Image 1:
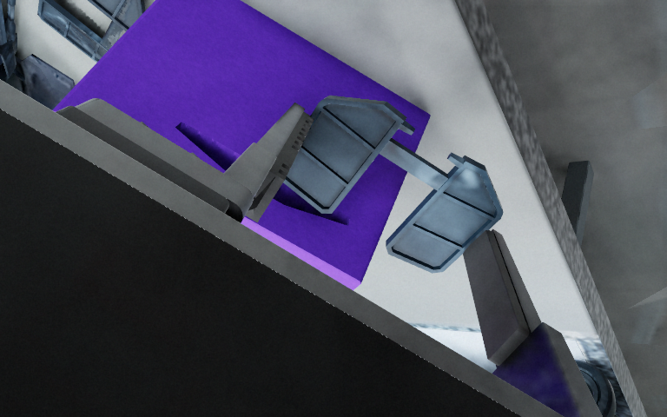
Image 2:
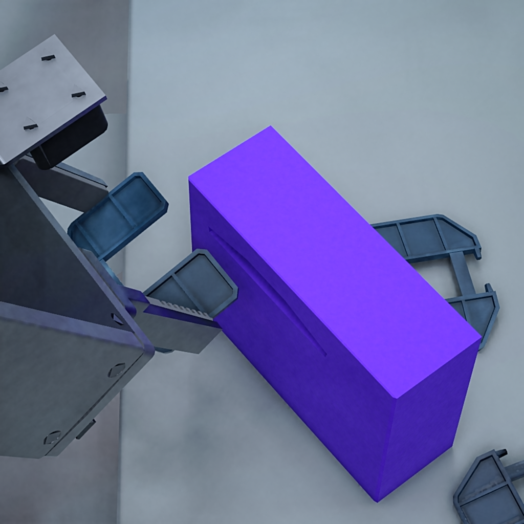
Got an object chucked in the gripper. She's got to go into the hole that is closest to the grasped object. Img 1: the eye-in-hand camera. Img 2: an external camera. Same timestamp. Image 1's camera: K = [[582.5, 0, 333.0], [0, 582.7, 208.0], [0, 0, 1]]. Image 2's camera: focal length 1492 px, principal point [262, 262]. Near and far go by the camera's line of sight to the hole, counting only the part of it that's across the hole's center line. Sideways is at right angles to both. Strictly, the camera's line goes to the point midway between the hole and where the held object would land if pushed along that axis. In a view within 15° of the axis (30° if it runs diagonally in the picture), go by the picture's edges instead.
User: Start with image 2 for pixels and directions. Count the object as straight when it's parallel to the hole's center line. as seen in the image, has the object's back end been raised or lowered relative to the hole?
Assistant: it's been lowered.
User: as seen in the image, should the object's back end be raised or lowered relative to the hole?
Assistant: it should be raised.
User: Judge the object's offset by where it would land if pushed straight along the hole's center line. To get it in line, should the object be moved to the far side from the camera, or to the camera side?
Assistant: To the camera side, 14 mm.
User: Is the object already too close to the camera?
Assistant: No
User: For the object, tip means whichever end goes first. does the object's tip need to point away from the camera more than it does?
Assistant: yes
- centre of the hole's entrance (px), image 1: [262, 179]
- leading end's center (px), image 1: [357, 228]
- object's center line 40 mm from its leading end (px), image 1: [429, 143]
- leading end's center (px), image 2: [188, 227]
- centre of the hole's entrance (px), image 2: [266, 286]
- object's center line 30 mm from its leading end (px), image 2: [122, 281]
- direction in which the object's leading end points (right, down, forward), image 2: [0.78, -0.63, 0.04]
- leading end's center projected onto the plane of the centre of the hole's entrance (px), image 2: [205, 217]
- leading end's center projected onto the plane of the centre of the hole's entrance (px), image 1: [349, 236]
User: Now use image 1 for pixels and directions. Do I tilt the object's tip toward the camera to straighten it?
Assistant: No.
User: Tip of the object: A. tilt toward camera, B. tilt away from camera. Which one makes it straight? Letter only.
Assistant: B
